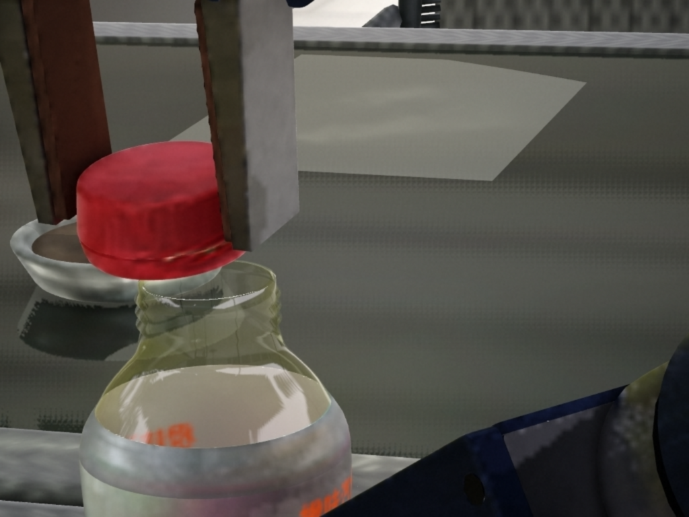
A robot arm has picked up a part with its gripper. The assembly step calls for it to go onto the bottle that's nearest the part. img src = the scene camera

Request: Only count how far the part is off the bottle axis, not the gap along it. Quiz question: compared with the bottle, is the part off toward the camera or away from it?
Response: Away from it
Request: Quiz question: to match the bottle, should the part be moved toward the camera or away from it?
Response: Toward it
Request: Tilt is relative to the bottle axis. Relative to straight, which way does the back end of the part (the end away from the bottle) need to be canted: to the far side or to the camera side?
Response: Far side
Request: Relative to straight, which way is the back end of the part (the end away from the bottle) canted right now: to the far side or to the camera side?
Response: Camera side
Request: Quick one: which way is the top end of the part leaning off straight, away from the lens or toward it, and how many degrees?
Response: Toward the lens, 6.9°
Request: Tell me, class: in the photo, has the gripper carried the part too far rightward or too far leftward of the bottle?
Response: It has carried it too far leftward.
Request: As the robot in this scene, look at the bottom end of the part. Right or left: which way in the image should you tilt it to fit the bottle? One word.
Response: left
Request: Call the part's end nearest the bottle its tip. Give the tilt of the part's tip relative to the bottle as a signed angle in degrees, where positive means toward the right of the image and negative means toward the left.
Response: +3.8°
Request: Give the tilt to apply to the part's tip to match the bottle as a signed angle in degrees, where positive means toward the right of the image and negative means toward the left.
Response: -3.8°
